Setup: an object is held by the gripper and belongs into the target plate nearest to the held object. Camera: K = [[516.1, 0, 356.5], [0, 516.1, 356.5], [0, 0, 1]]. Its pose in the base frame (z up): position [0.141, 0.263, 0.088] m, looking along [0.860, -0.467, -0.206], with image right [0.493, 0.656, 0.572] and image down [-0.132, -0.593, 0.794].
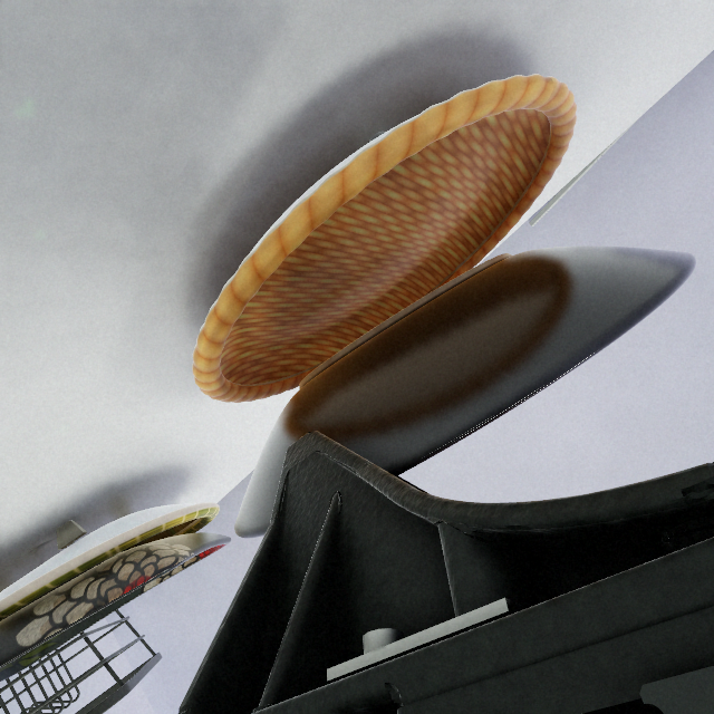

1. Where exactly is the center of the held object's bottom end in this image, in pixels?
(401, 321)

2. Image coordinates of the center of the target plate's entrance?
(394, 279)

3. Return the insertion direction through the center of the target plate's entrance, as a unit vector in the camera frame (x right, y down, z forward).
[-0.57, -0.79, 0.21]

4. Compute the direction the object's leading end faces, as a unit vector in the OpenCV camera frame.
[-0.53, -0.85, 0.05]

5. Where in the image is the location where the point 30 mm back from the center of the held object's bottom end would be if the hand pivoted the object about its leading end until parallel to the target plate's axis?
(443, 376)

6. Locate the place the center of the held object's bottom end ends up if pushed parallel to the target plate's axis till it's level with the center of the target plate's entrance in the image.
(382, 296)

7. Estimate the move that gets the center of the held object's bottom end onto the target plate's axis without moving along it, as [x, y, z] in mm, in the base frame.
[-5.6, 11.3, 0.0]

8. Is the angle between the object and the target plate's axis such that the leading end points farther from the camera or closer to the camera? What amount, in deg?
closer, 8.5 degrees

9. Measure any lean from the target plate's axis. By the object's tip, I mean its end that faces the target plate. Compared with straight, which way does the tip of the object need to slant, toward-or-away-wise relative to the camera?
Away from the camera

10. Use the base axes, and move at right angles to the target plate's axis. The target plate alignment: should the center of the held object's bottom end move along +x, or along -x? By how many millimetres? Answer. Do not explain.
-x, 5.6 mm

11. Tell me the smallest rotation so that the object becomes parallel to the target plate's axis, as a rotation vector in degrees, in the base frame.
[-8, -6, 0]

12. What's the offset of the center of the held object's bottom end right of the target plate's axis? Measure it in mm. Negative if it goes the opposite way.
-8.5

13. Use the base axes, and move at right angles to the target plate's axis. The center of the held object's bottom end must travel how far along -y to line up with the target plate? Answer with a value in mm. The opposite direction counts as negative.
-11.3

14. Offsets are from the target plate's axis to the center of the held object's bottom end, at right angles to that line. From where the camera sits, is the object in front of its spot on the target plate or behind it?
behind

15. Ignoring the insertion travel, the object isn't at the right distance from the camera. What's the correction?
Bring it closer to the camera.
